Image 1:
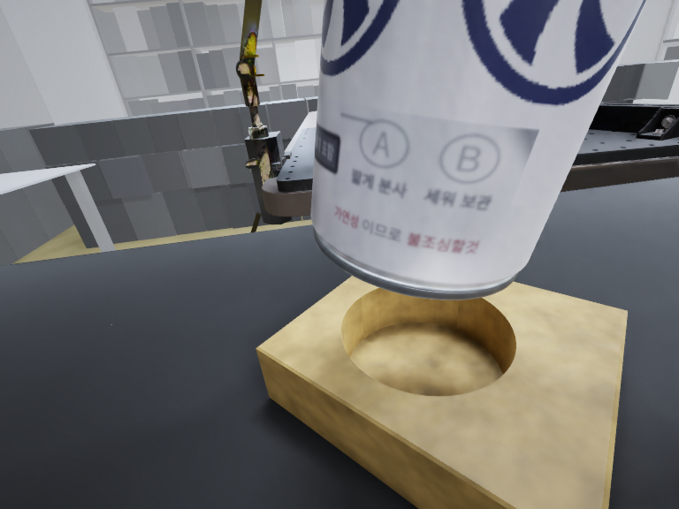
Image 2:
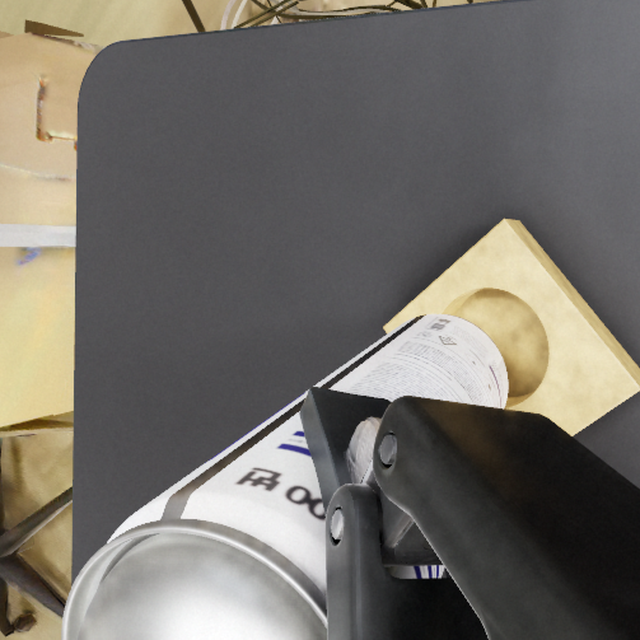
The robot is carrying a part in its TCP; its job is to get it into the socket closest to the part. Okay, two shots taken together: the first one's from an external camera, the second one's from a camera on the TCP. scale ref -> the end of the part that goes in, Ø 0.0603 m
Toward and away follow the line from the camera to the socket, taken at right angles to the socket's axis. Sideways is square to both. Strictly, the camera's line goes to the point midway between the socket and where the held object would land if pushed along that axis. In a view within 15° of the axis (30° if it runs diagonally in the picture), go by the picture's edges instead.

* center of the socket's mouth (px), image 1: (423, 326)
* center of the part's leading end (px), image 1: (411, 239)
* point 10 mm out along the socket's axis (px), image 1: (423, 304)
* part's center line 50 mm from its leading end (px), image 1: (459, 39)
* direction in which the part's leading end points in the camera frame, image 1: [-0.10, 0.86, 0.50]
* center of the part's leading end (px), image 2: (442, 377)
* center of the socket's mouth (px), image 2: (488, 348)
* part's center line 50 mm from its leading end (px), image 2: (410, 419)
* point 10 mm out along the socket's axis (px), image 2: (482, 352)
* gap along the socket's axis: 40.0 mm
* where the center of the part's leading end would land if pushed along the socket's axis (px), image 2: (474, 360)
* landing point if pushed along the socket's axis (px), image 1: (410, 342)

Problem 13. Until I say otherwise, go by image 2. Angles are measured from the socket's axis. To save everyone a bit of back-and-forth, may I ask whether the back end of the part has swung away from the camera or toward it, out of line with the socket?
Toward

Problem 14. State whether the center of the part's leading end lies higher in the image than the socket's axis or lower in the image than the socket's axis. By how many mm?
lower, 2.1 mm

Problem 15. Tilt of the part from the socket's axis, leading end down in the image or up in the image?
up

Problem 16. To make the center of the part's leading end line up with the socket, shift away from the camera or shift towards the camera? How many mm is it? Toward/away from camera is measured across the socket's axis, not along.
towards, 9.9 mm
